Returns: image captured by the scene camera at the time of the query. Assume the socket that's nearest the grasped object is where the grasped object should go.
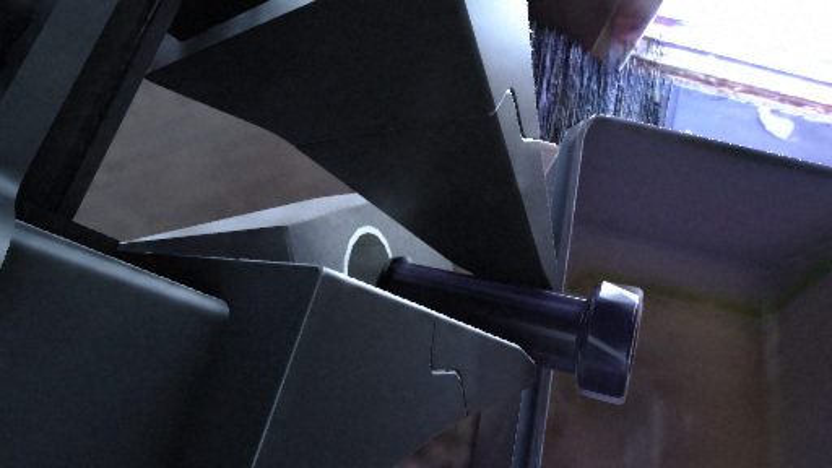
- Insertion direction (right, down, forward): [-0.90, 0.08, 0.42]
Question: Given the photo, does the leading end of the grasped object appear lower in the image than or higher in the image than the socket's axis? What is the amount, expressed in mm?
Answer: Lower, 3.3 mm
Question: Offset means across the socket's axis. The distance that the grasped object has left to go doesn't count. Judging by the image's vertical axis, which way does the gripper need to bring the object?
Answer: Up
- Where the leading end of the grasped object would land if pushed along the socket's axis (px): (376, 294)
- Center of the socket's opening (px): (371, 278)
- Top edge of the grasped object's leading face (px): (396, 254)
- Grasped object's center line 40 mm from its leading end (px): (596, 339)
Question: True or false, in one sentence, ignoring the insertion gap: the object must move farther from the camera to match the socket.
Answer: False, it must not move farther from the camera.
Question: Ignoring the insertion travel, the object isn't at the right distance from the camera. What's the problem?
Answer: It's too far from the camera.
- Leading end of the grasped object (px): (389, 293)
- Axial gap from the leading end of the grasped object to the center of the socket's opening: 2.9 mm
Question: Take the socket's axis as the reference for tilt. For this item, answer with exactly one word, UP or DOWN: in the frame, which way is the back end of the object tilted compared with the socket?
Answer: DOWN
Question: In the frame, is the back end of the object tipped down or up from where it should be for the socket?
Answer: down
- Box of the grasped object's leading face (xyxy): [369, 255, 407, 332]
